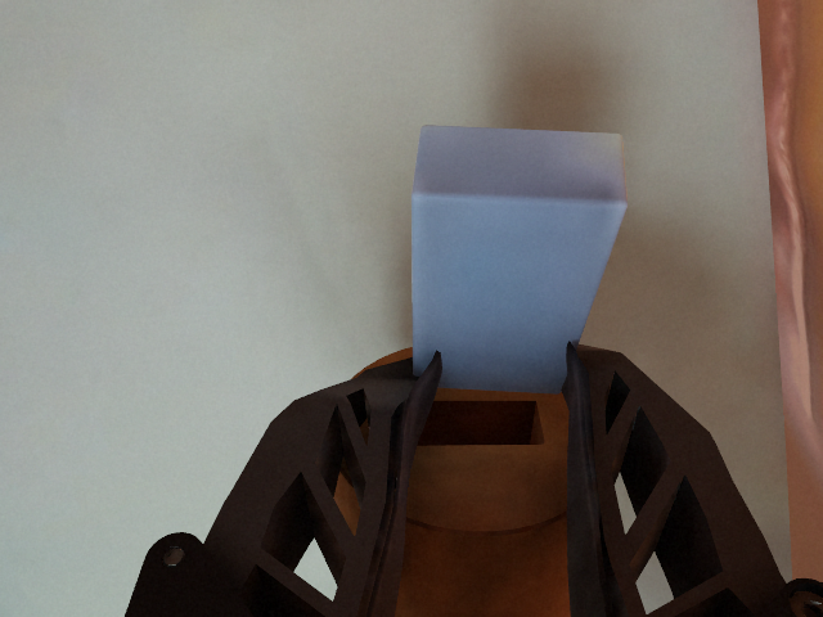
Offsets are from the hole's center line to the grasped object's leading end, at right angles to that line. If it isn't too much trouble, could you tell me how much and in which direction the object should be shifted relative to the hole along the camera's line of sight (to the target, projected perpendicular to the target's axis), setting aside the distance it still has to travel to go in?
2.9 mm toward the camera
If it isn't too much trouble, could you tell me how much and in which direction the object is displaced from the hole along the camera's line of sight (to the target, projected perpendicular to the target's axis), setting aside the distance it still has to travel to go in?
2.9 mm away from the camera
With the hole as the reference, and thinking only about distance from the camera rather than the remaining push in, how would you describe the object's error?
Further from the camera than the target
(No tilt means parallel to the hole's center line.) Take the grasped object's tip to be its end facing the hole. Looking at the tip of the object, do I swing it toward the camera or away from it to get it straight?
Toward
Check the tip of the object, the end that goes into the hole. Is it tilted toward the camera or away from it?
Away from it
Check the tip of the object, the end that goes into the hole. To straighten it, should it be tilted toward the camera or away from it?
Toward the camera
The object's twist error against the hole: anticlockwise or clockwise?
The twist error is clockwise.
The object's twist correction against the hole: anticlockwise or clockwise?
The twist correction is anticlockwise.
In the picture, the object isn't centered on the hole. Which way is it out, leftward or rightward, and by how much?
Rightward, 2.7 mm
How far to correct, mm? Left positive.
2.7 mm
